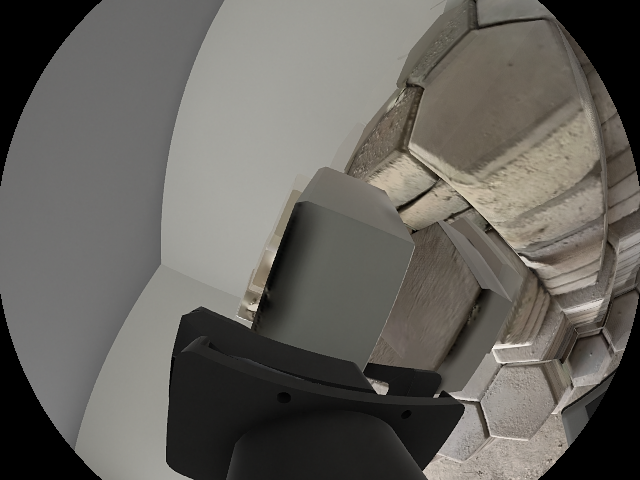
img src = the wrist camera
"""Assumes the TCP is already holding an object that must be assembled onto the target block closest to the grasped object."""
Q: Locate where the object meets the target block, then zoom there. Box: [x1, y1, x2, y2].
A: [120, 130, 470, 480]
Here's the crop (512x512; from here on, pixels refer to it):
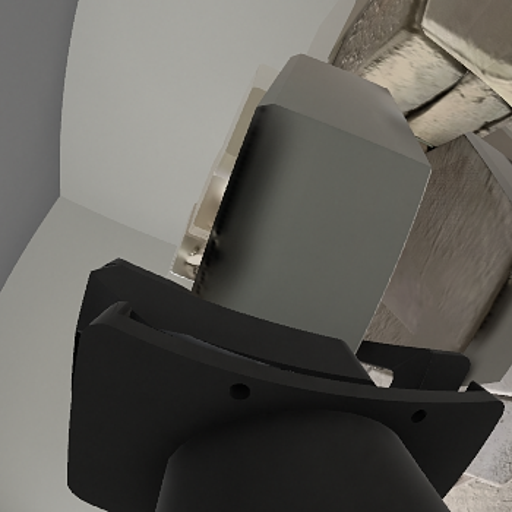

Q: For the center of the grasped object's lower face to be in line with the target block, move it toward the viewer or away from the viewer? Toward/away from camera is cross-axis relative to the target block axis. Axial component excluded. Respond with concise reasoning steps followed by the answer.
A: Leading end at (335, 243), target block at (411, 254)
Gap along the axis ≈ 77.3 mm
Pushed straight on, it lands at (415, 268)
Its miss has a component of 8.4 px toward the viewer
Scale that way ≈ 0.79 px/mm
Offset = 8.4 / 0.79 = 10.6 mm
Answer: away

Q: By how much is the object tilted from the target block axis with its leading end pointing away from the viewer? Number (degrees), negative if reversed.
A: -12
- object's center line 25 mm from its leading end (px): (300, 232)
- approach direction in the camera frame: [0.89, 0.38, 0.26]
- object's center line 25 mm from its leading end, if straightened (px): (302, 233)
